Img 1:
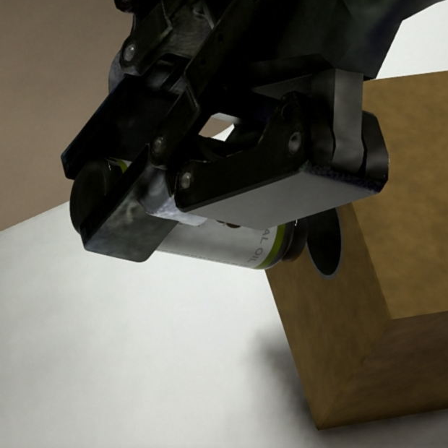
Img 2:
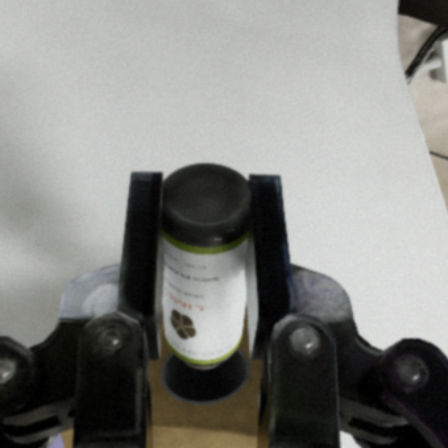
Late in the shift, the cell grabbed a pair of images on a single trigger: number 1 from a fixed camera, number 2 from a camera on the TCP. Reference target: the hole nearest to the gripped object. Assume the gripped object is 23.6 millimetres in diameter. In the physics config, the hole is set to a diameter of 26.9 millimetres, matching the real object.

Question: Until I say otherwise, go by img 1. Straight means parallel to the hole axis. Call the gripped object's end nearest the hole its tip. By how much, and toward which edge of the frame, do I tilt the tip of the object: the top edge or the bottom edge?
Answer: 16° toward the top edge

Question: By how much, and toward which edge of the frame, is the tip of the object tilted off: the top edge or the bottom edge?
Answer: 16° toward the bottom edge

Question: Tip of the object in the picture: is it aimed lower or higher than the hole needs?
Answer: lower

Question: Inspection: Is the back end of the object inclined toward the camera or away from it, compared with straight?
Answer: The back end is inclined 13° toward the camera.
